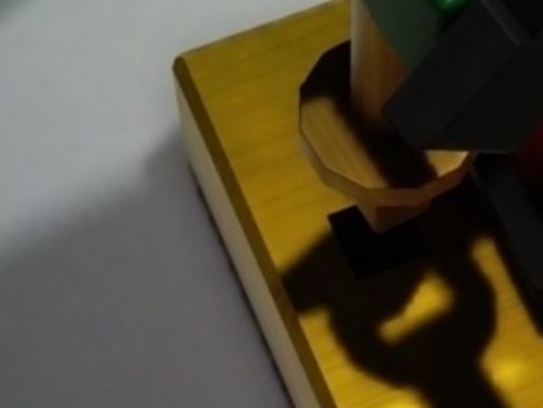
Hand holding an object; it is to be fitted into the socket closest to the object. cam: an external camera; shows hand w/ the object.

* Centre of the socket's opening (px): (378, 234)
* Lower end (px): (386, 205)
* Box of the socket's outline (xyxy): [331, 192, 425, 277]
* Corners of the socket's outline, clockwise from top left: (331, 217), (397, 192), (425, 251), (358, 277)
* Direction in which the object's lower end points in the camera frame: [-0.01, 0.47, 0.88]
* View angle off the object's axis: 28 degrees
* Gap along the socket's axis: 14.9 mm
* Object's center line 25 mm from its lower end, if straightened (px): (388, 116)
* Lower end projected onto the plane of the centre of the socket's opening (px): (386, 252)
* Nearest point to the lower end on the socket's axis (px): (378, 186)
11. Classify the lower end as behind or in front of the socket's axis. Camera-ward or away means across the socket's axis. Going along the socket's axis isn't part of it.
In front
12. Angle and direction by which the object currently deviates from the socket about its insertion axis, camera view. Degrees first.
8° counterclockwise
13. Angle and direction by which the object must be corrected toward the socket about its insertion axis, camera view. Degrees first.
8° clockwise
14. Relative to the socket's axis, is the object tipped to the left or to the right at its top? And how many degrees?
1 degree right
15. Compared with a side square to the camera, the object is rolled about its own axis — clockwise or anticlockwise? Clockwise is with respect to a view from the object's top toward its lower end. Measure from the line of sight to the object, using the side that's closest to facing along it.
Anticlockwise
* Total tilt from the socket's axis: 1 degree
